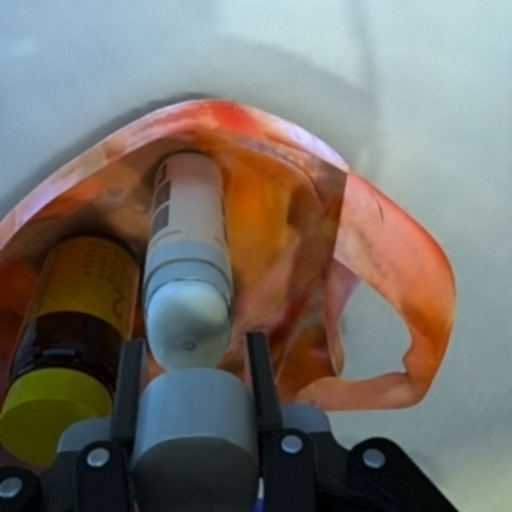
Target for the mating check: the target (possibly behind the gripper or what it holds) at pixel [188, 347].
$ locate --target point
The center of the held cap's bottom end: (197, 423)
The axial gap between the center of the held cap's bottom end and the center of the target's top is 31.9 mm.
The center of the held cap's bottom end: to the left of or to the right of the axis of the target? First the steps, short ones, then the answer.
Leading end at (197, 423), target at (188, 347)
Gap along the axis ≈ 31.9 mm
Pushed straight on, it lands at (197, 343)
Its miss has a component of 9.1 px right
Scale that way ≈ 3.13 px/mm
Offset = 9.1 / 3.13 = 2.9 mm
So: Right
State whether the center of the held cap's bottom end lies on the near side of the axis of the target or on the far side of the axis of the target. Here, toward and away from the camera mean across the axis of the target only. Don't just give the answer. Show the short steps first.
Leading end at (197, 423), target at (188, 347)
Gap along the axis ≈ 31.9 mm
Pushed straight on, it lands at (197, 343)
Its miss has a component of 4.0 px to the near side
Scale that way ≈ 2.29 px/mm
Offset = 4.0 / 2.29 = 1.7 mm
So: Near side
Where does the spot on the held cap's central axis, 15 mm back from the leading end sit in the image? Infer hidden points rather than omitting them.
(196, 471)
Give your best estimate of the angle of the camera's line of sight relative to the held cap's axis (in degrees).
52
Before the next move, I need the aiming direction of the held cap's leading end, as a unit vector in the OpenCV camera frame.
[-0.07, -0.58, 0.81]
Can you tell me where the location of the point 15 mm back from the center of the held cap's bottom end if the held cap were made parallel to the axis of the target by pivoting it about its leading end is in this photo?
(197, 470)
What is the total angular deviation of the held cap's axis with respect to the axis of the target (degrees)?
1
